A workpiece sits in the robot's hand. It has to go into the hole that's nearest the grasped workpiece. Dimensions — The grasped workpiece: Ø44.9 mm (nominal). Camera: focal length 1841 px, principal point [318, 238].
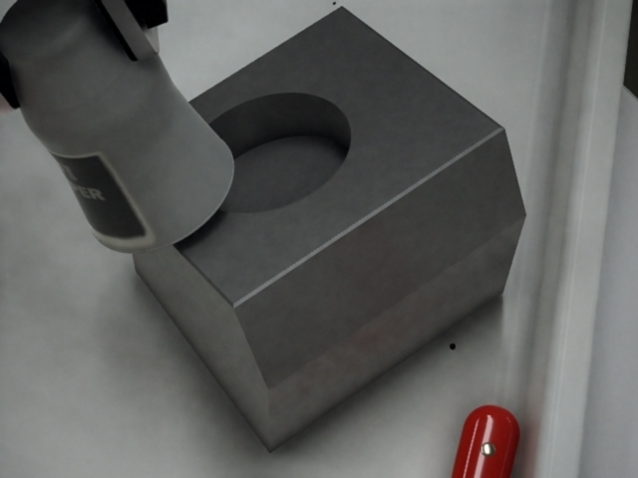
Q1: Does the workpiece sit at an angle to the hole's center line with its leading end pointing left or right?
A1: right
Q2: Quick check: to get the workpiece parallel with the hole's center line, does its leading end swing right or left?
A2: left
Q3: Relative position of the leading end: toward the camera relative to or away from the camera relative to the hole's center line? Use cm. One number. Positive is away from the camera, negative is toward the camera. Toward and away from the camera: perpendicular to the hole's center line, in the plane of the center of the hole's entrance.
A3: -0.41
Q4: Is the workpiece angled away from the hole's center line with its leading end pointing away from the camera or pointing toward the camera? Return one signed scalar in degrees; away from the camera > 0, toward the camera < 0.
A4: 1
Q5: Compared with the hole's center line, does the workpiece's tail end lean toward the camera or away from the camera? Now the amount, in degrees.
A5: toward, 1 degree
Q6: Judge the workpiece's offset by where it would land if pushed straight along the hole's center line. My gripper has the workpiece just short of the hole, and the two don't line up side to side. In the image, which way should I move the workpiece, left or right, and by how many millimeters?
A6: Right, 31.9 mm
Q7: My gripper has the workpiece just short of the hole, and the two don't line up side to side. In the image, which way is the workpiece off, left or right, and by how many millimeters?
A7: Left, 31.9 mm
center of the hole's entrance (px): [267, 151]
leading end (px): [160, 190]
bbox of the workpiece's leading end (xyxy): [88, 129, 234, 253]
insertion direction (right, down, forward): [0.25, 0.68, 0.69]
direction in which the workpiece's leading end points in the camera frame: [0.37, 0.62, 0.69]
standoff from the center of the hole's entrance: 0.47 cm
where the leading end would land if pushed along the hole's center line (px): [165, 202]
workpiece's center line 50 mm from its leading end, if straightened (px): [101, 55]
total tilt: 8 degrees
